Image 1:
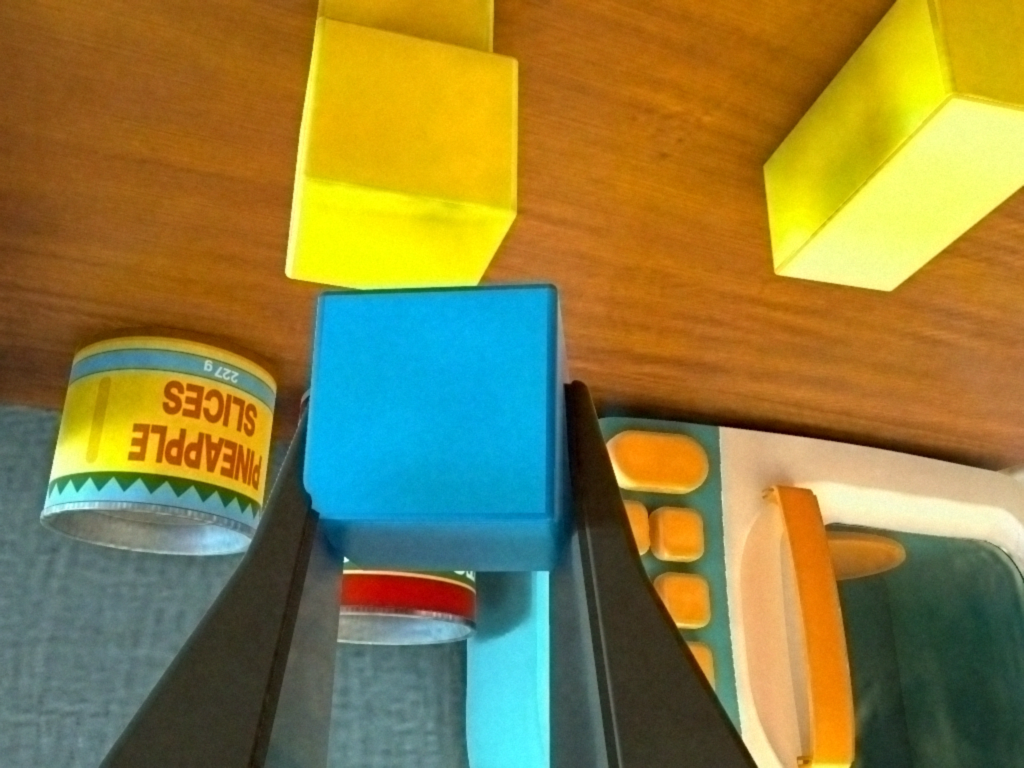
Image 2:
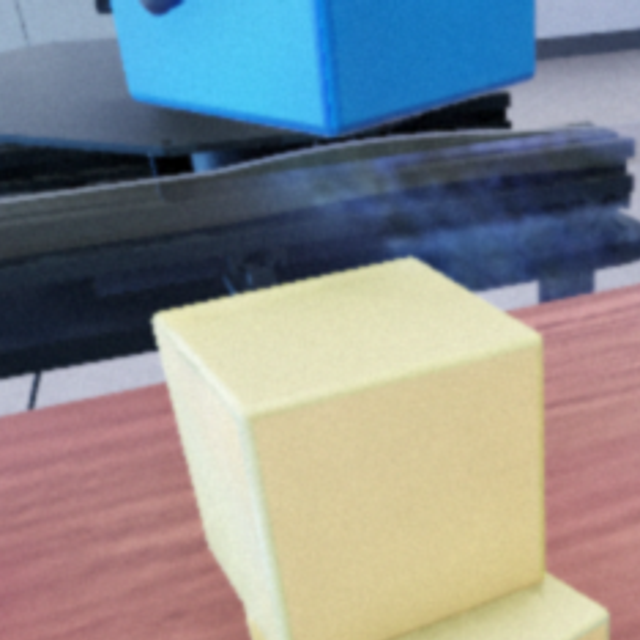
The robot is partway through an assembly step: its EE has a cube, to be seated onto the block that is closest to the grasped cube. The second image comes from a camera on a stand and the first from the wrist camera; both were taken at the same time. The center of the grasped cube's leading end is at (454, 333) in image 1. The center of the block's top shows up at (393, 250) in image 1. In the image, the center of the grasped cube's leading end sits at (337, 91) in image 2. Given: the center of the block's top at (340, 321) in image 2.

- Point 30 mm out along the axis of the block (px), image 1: (379, 437)
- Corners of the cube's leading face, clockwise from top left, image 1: (316, 287), (557, 280), (569, 371), (371, 375)
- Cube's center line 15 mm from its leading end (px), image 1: (448, 439)
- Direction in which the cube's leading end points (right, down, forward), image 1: [0.02, -0.93, 0.37]
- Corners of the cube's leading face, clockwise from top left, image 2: (125, 101), (340, 55), (539, 81), (334, 141)
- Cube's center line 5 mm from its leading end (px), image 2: (331, 35)
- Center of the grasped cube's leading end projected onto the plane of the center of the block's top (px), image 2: (359, 273)
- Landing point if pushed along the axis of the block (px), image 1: (459, 216)
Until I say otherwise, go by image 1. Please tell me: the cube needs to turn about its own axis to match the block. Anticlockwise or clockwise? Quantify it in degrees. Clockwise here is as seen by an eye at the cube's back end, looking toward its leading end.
22° clockwise
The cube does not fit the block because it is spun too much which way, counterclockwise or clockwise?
counterclockwise
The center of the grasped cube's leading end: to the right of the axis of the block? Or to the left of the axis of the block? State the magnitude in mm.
9.3 mm right
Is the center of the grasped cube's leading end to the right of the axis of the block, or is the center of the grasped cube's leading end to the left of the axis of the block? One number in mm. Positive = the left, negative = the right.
-9.3
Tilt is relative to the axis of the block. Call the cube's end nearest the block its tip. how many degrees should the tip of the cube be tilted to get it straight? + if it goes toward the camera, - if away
-2°
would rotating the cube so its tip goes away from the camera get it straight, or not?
yes
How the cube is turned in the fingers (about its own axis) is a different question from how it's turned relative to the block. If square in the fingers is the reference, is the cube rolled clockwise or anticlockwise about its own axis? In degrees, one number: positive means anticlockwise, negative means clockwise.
10
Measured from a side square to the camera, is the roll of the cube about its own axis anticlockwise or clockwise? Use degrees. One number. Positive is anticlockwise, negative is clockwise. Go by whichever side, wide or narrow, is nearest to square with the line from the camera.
10
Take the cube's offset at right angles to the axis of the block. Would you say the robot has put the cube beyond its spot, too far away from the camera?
No
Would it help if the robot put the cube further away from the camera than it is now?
Yes
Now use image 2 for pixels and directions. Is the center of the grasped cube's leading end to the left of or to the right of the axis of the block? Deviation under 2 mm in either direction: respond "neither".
Right
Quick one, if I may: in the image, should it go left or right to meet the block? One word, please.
left
